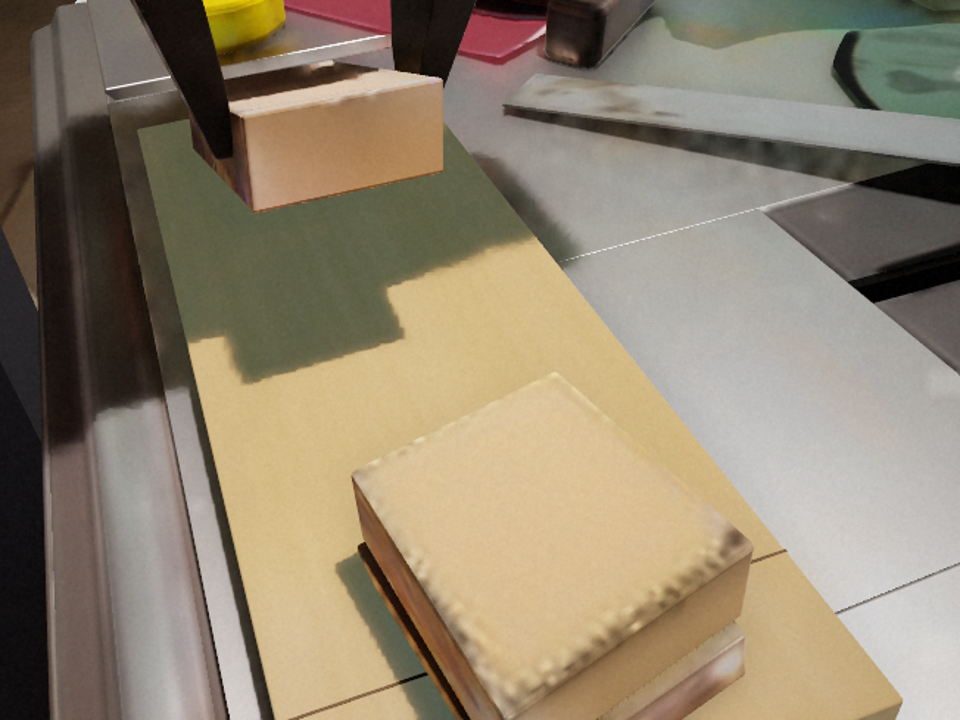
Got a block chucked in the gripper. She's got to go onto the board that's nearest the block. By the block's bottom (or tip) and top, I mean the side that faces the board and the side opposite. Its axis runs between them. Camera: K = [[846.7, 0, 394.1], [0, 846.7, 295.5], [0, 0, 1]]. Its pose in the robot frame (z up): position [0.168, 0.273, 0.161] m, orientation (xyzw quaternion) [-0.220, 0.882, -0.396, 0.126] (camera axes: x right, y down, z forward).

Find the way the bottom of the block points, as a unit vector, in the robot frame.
[-0.26, 0.25, -0.93]

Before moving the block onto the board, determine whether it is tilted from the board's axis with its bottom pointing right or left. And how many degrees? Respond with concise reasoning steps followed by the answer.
Bottom at (303, 160)
10 mm back along its center line: (295, 119)
If it were straight, that would be at (298, 124)
The difference has a component of 2.5 px left
At about 4.17 px/mm, that's 2.5 / 4.17 = 0.6 mm
Its top leans asin(0.6 / 10) = 3° that way, so its bottom points right
So: 3 degrees right

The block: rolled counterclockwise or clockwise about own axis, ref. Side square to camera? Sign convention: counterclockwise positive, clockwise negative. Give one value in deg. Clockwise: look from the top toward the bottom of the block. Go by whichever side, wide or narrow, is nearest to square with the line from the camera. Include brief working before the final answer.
Across its bottom, its midline runs from (217, 178) to (383, 143)
Square to the camera, that would run from (216, 174) to (387, 145)
So it's rolled about 12° counterclockwise
So: 12

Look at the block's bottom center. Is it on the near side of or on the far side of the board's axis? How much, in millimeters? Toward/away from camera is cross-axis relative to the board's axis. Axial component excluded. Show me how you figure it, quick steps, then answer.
Bottom at (303, 160), board at (385, 310)
Gap along the axis ≈ 33.7 mm
Pushed straight on, it lands at (317, 266)
Its miss has a component of 51.2 px to the far side
Scale that way ≈ 2.44 px/mm
Offset = 51.2 / 2.44 = 21.0 mm
So: 21.0 mm to the far side

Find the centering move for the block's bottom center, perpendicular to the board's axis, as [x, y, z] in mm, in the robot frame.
[-25.6, 7.5, 0.0]

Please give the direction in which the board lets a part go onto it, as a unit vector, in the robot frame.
[0.00, 0.00, -1.00]

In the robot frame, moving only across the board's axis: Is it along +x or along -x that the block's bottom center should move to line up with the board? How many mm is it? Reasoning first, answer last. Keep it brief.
Move right ≈ 16.4 mm, along [-0.81, -0.58, 0.00]
Move to the far side ≈ -21.0 mm, along [0.58, -0.81, 0.00]
x: 16.4 × -0.81 + -21.0 × 0.58 = -25.5 mm
So: 25.5 mm -x

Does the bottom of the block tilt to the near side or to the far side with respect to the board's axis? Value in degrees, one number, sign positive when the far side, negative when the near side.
-21

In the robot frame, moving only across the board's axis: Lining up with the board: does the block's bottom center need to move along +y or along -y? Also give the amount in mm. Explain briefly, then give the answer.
Move right ≈ 16.4 mm, along [-0.81, -0.58, 0.00]
Move to the far side ≈ -21.0 mm, along [0.58, -0.81, 0.00]
y: 16.4 × -0.58 + -21.0 × -0.81 = 7.5 mm
So: 7.5 mm +y

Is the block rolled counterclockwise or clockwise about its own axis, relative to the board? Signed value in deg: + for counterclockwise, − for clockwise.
3

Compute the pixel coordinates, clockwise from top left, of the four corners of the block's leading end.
(193, 153), (334, 124), (457, 169), (255, 215)

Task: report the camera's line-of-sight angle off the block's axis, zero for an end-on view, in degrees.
80

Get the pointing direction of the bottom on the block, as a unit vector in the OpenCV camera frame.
[0.14, 0.93, 0.35]
